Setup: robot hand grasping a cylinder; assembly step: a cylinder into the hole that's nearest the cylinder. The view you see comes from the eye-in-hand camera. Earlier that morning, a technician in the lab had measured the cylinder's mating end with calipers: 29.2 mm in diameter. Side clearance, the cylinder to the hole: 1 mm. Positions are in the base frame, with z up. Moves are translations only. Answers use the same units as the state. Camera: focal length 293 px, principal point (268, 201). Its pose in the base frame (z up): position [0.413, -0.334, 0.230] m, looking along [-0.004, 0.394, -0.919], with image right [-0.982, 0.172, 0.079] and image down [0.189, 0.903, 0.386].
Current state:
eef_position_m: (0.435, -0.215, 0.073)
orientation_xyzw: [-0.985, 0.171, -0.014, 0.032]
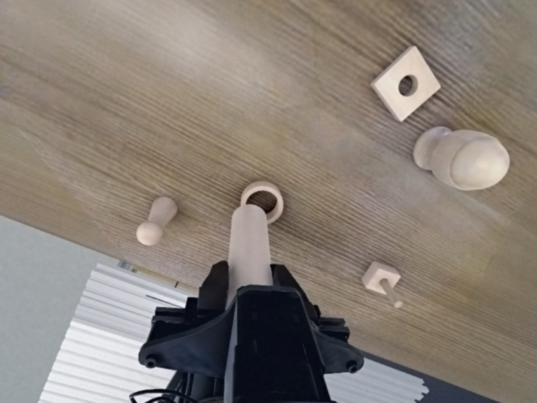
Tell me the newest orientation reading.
[-0.985, 0.171, -0.014, 0.032]
